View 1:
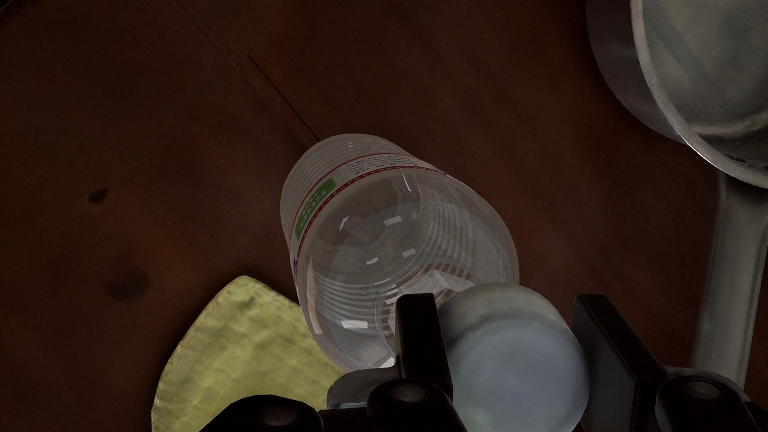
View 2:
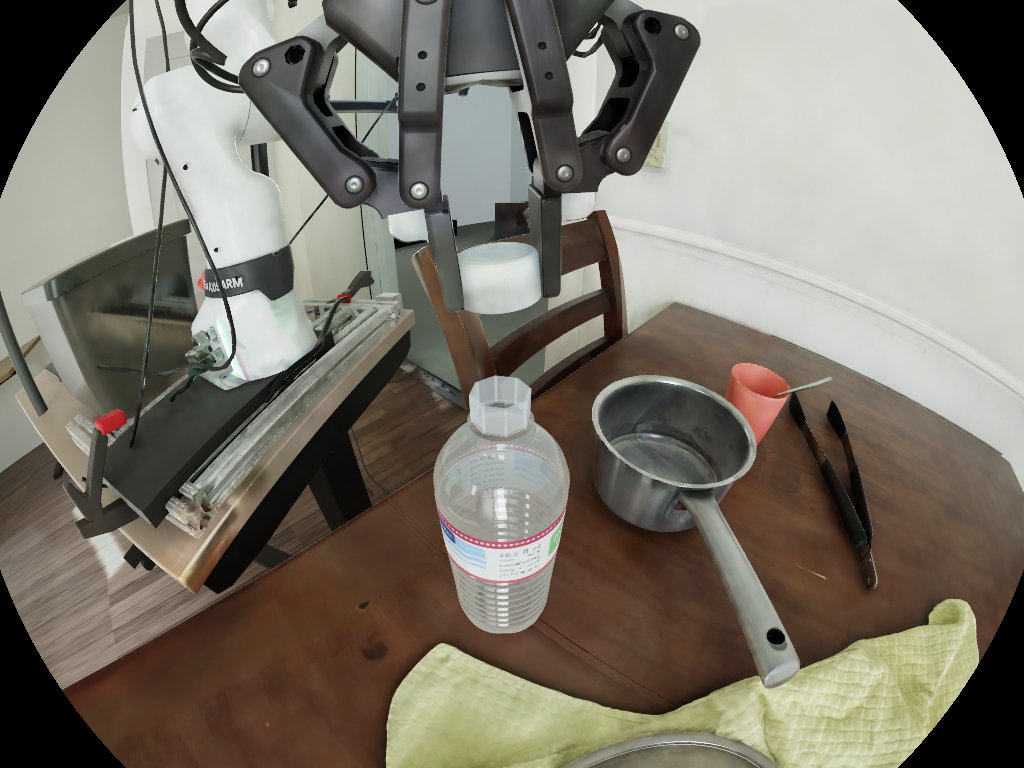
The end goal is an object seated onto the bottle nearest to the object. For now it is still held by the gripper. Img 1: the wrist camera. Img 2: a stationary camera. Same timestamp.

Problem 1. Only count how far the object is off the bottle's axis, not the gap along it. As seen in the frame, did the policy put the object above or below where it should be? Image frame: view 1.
Above

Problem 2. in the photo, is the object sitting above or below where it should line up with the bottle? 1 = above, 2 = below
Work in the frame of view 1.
1

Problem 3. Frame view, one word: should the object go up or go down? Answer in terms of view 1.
down

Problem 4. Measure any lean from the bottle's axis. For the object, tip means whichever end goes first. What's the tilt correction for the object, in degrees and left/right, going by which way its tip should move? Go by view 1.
6° left

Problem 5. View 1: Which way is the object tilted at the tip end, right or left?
Right

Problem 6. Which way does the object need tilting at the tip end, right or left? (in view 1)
Left

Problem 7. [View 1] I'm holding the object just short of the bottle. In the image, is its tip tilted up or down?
Up

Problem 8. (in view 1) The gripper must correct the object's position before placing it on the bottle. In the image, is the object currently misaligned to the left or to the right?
To the right
